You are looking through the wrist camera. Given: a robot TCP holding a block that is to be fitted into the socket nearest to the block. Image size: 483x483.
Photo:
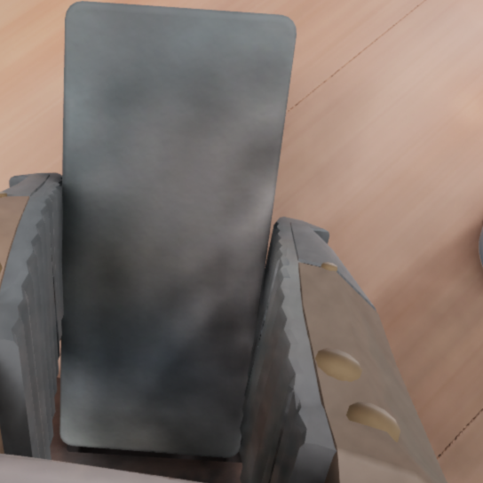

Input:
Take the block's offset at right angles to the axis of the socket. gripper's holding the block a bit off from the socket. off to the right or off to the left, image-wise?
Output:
to the left
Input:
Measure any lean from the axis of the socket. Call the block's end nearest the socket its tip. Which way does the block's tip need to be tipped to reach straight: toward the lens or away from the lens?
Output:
Toward the lens, by 5°.
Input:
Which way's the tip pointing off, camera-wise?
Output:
Away from the camera.
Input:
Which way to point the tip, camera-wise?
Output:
Toward the camera.
